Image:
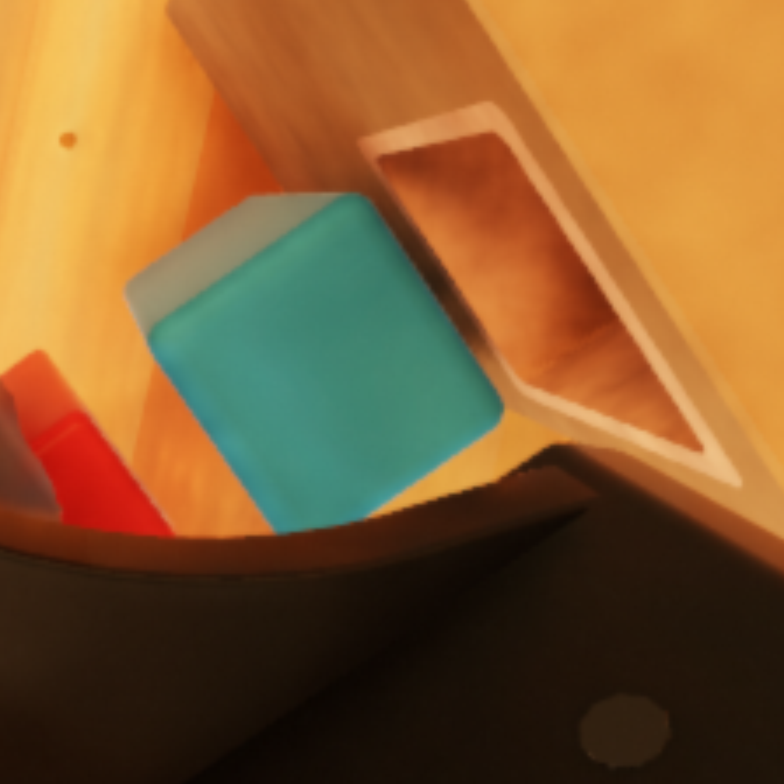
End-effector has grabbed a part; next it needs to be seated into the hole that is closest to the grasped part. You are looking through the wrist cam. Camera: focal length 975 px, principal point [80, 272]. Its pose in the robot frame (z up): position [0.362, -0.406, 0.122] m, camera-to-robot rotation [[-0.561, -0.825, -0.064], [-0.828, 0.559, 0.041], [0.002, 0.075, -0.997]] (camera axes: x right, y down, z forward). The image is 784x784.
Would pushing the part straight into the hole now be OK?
Not yet. Swing the part's tail end 4° toward the top of the picture and 5° to the far side, pivoting on its leading end. Roll it 7° counterclockwise, as seen from its tail end. Move the part 2 mm toward the bottom of the picture. Then push it straight in.
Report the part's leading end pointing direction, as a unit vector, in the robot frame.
[0.03, -0.99, -0.11]
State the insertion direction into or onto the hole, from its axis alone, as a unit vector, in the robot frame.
[0.00, -1.00, 0.00]
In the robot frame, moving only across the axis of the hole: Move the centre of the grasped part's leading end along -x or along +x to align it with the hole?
-x
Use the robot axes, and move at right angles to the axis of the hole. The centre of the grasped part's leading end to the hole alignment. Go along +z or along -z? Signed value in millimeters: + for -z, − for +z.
-1
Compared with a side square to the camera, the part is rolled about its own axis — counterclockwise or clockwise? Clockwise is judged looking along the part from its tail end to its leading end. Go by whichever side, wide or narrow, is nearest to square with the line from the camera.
Clockwise
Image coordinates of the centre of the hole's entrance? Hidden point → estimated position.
[512, 280]
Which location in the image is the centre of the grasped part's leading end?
[146, 490]
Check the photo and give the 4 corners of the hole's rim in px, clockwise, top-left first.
[371, 155], [498, 129], [711, 458], [521, 383]
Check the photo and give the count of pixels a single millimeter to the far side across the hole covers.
3.5
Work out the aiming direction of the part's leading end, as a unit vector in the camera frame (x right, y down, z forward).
[0.80, -0.59, 0.06]
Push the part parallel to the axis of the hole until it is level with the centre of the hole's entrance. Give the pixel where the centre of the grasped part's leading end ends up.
[495, 259]
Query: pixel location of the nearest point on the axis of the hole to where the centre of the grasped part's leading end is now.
[160, 512]
